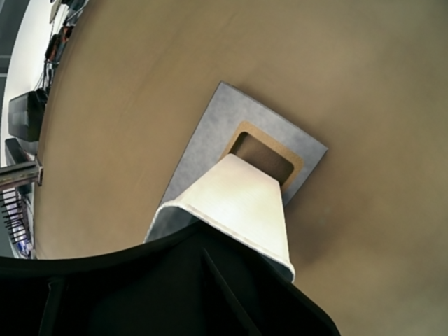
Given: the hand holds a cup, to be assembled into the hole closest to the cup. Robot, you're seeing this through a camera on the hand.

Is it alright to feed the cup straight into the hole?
No. Tilt the cup's back end 11 deg left and 5 deg up in the image, pivoting on its leading end. Shift the cup 0.64 cm right and 1.27 cm up in the image. Then slide it straight in.

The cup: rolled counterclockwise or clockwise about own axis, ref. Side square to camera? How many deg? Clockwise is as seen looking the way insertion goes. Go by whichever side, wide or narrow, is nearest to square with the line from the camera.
8 deg clockwise

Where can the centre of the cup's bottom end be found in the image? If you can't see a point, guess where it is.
[228, 208]

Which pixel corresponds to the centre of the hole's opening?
[239, 191]

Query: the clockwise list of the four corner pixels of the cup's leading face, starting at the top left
[229, 151], [281, 182], [227, 253], [185, 228]

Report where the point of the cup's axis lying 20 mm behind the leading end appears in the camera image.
[223, 221]

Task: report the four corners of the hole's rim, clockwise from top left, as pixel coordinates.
[242, 129], [296, 166], [236, 244], [194, 210]

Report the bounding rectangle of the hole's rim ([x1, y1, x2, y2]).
[194, 129, 296, 244]

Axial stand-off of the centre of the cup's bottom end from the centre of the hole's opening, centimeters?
0.76 cm
